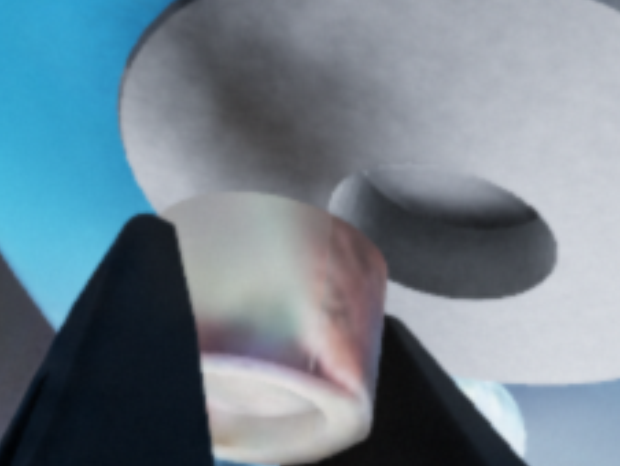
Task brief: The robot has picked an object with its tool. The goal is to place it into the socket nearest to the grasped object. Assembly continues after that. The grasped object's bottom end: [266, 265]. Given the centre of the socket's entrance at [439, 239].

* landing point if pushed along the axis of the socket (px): [295, 192]
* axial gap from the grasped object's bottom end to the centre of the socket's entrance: 0.008 m
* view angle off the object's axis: 59°
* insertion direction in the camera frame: [0.33, -0.75, 0.57]
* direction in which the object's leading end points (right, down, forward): [0.16, -0.75, 0.65]
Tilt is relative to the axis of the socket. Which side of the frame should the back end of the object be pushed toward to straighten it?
Left
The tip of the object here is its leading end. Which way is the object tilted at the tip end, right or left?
Left
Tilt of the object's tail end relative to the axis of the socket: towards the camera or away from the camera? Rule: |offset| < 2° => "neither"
towards
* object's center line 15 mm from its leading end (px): [237, 419]
